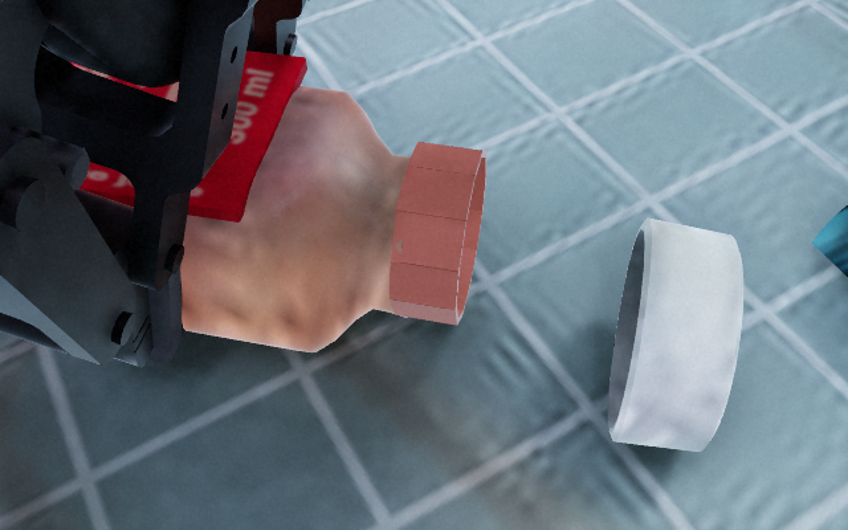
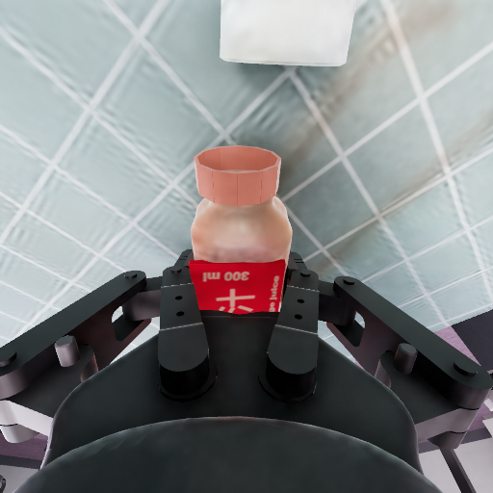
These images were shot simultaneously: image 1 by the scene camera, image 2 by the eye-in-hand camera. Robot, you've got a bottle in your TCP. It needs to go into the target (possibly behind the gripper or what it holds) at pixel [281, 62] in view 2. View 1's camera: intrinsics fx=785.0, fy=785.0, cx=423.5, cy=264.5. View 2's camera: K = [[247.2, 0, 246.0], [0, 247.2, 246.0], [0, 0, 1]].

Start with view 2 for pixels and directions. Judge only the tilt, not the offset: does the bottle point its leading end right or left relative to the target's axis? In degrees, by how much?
0.2° left
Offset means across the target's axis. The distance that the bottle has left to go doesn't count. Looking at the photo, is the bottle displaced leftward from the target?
Yes
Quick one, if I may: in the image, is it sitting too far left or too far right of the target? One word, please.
left
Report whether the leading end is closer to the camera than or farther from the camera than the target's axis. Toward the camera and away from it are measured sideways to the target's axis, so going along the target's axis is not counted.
Closer
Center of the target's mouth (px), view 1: (625, 328)
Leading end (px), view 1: (472, 237)
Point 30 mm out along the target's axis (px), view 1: (468, 303)
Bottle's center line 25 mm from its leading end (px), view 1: (354, 219)
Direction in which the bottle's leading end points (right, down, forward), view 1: [0.98, 0.16, -0.15]
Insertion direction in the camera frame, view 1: [0.98, 0.15, -0.16]
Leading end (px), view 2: (237, 157)
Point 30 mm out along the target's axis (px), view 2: (273, 151)
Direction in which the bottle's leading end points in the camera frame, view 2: [0.02, -0.79, -0.61]
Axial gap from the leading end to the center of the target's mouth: 32.0 mm
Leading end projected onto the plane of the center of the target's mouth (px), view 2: (238, 60)
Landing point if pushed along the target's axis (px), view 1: (632, 260)
